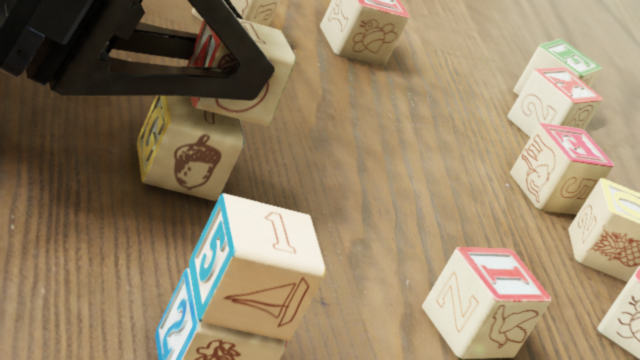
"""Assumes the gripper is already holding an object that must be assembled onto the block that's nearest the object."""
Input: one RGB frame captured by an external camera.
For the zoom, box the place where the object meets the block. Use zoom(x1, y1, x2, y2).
zoom(110, 0, 340, 230)
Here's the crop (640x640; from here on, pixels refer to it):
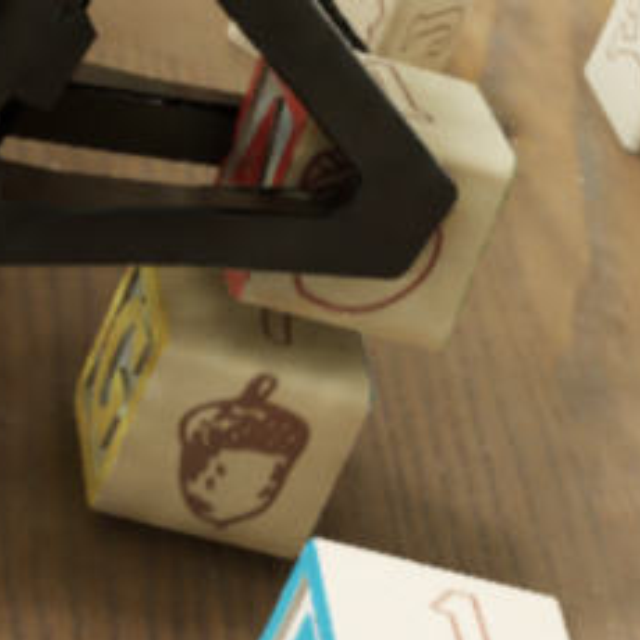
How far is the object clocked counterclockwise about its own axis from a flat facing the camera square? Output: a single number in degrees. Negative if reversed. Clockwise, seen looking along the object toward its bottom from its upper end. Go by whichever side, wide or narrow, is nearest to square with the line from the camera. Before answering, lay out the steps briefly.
Across its bottom, its midline runs from (216, 259) to (420, 312)
Square to the camera, that would run from (216, 246) to (422, 325)
So it's rolled about 18° counterclockwise
Answer: +18
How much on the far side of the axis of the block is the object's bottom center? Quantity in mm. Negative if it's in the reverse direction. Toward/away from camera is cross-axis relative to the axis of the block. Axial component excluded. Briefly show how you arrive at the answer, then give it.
Bottom at (320, 286), block at (260, 307)
Gap along the axis ≈ 4.1 mm
Pushed straight on, it lands at (309, 309)
Its miss has a component of 17.9 px away from the camera
Scale that way ≈ 3.4 px/mm
Offset = 17.9 / 3.4 = 5.3 mm
Answer: +5.3
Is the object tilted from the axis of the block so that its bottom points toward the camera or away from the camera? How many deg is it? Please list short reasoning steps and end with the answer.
Bottom at (320, 286)
30 mm back along its center line: (394, 91)
If it were straight, that would be at (403, 105)
The difference has a component of 10.9 px away from the camera
At about 3.07 px/mm, that's 10.9 / 3.07 = 3.6 mm
Its upper end leans asin(3.6 / 30) = 7° that way, so its bottom points toward the camera
Answer: 7° toward
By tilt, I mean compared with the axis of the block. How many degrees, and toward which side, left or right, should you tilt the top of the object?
3 degrees, right
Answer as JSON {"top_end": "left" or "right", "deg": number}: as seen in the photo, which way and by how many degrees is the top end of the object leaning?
{"top_end": "left", "deg": 3}
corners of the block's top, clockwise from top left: (145, 222), (350, 279), (378, 394), (164, 337)
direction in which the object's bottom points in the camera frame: [-0.36, 0.85, 0.37]
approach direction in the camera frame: [-0.40, 0.78, 0.48]
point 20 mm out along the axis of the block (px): (314, 187)
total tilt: 8°
